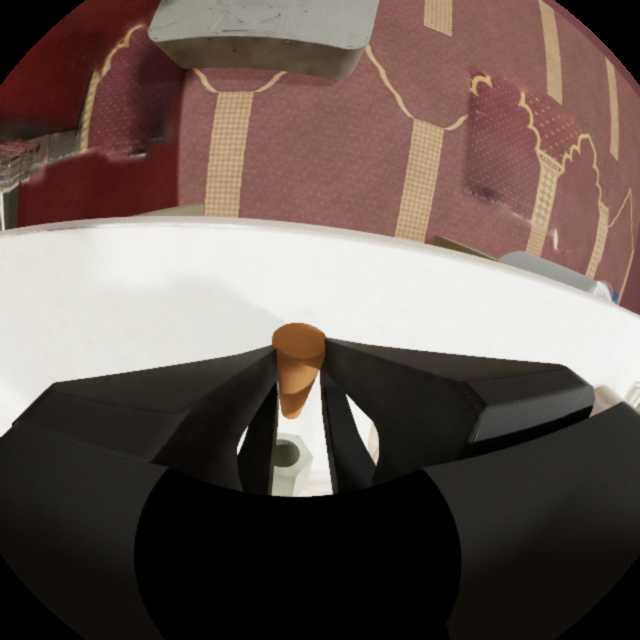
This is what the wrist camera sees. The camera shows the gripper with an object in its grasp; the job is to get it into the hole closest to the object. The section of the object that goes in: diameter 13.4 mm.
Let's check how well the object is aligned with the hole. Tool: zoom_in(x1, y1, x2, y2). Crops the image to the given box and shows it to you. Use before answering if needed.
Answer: zoom_in(170, 320, 380, 530)
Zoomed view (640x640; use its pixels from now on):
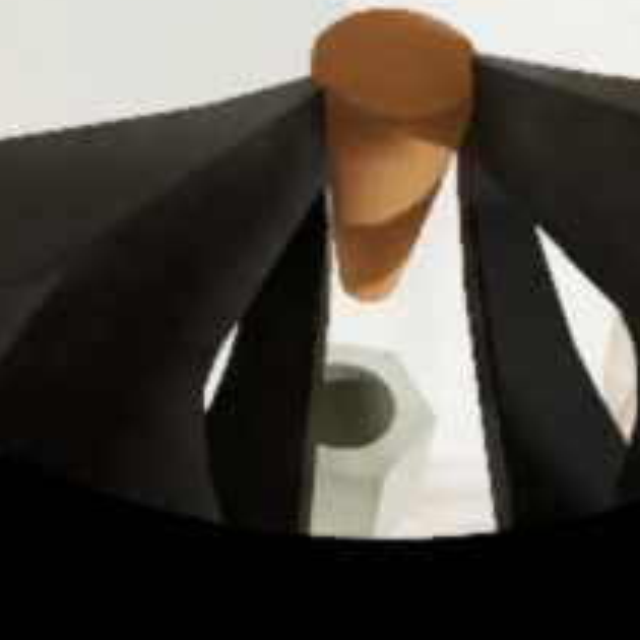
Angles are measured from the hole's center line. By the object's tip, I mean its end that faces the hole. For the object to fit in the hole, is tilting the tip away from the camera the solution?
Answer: No
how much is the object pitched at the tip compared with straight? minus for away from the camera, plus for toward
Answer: -11.3°
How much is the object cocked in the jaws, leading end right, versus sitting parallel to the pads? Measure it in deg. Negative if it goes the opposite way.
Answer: -4.7
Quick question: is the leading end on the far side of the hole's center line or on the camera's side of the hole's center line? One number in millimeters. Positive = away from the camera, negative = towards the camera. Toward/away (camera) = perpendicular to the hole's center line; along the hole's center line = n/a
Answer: 7.3
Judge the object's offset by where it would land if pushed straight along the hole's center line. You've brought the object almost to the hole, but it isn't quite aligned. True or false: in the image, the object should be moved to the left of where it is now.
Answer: True
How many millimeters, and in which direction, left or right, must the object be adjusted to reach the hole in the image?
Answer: 1.6 mm, left
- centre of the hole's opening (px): [342, 404]
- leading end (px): [367, 283]
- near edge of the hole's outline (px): [336, 449]
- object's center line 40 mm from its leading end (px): [398, 58]
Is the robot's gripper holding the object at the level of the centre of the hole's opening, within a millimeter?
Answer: no
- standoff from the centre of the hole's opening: 18.1 mm
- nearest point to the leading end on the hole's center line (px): [350, 322]
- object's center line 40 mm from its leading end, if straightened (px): [402, 15]
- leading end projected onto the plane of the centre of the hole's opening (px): [357, 366]
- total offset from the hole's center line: 7.5 mm
